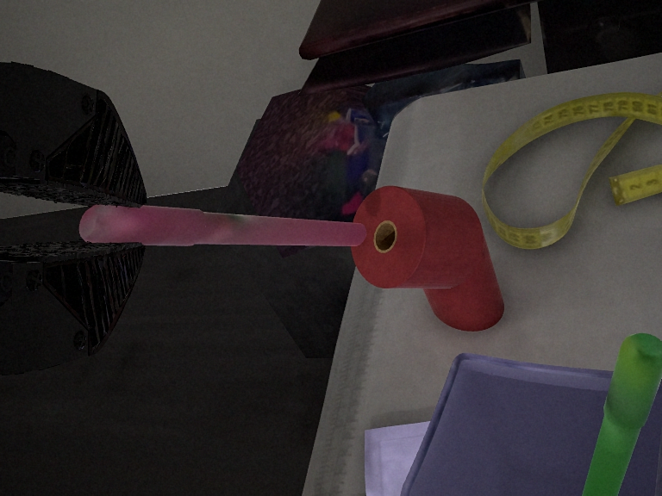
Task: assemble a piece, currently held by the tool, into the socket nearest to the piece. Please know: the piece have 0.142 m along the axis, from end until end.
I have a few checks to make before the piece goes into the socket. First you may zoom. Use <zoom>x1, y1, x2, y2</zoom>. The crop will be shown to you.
<zoom>270, 170, 420, 320</zoom>
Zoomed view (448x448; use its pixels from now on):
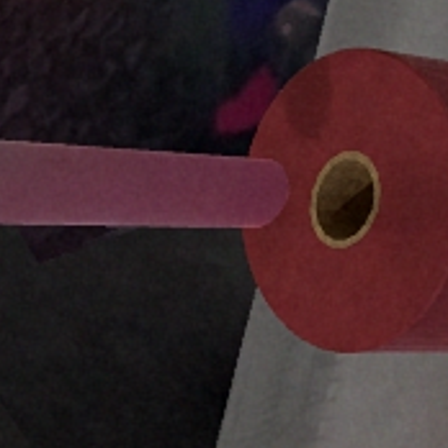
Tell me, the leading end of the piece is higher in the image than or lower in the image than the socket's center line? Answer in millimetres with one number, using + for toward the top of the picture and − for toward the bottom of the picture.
0.1
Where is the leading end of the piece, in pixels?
[272, 192]
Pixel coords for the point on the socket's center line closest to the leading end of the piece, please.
[280, 194]
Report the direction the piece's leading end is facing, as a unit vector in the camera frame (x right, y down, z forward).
[0.60, 0.01, 0.80]
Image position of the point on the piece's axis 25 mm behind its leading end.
[177, 187]
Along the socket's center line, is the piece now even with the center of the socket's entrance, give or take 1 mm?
no
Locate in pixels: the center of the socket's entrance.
[344, 199]
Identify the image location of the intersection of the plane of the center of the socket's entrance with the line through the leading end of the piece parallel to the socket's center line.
[336, 198]
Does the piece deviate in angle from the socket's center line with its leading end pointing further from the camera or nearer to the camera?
further
